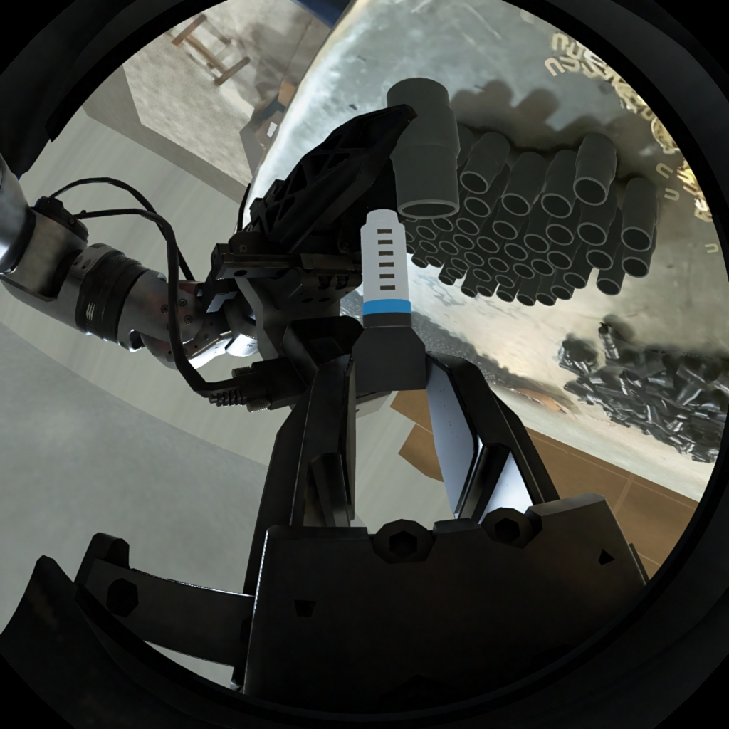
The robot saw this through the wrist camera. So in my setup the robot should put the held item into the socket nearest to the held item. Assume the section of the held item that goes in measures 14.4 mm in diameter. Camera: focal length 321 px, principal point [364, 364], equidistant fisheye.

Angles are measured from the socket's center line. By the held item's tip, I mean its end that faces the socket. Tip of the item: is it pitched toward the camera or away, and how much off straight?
Away, 6.9°
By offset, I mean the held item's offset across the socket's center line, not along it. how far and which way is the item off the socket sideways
15.7 mm left
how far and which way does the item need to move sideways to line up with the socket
15.7 mm right
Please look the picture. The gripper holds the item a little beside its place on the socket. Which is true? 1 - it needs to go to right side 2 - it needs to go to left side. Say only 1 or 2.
1
